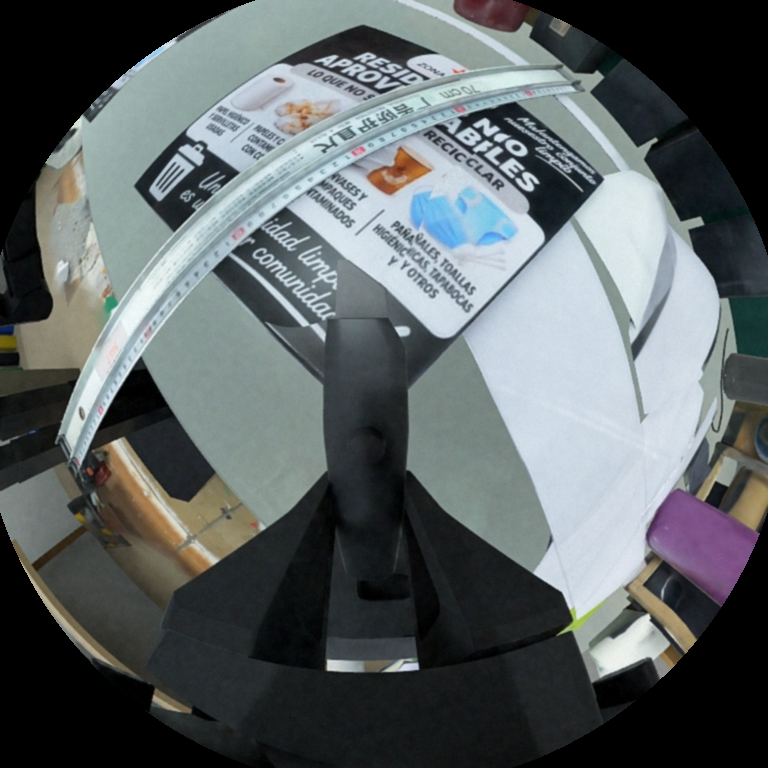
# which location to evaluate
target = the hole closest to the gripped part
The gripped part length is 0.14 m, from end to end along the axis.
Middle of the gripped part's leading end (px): (370, 572)
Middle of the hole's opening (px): (385, 586)
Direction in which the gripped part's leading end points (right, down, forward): [-0.02, 0.93, 0.36]
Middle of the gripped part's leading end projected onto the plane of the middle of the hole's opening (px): (370, 582)
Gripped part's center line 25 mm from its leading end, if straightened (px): (369, 537)

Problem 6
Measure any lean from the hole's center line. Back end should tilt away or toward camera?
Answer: away

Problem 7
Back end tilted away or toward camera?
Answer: toward

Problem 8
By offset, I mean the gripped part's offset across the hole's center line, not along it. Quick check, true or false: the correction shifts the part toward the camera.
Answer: True

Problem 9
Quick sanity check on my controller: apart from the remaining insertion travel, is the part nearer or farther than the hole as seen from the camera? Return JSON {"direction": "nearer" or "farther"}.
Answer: {"direction": "farther"}
